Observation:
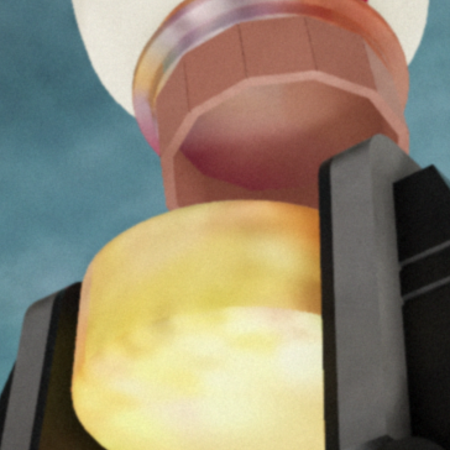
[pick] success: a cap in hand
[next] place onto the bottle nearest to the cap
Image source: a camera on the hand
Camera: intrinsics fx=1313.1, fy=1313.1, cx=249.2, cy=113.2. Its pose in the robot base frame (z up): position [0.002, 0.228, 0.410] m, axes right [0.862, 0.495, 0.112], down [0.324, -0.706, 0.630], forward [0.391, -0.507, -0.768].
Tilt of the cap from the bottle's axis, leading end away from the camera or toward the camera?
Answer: toward
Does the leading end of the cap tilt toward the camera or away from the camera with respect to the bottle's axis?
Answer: toward
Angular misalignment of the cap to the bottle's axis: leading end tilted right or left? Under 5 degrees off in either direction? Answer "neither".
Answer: right
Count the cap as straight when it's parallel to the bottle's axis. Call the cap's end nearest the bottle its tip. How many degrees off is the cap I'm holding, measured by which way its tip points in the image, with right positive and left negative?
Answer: 8°
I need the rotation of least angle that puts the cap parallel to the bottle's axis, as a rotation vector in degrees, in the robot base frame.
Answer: [-10, 3, 0]
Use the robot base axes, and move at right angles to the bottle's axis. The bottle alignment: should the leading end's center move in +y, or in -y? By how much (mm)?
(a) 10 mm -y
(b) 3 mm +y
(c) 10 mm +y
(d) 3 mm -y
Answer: b
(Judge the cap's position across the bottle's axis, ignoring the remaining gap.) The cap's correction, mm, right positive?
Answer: 7 mm
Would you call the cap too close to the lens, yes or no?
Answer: Yes
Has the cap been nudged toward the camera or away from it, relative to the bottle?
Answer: Toward it
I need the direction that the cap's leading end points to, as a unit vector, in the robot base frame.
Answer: [0.05, 0.18, -0.98]
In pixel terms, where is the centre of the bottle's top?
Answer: (286, 171)
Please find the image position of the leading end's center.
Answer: (247, 291)
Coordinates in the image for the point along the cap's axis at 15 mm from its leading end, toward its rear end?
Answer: (244, 404)
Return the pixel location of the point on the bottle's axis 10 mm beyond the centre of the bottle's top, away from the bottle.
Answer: (296, 224)
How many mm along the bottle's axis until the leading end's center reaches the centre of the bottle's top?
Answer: 21 mm
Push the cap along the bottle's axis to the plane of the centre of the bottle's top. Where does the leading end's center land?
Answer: (229, 172)
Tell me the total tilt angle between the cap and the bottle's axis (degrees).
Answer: 11 degrees
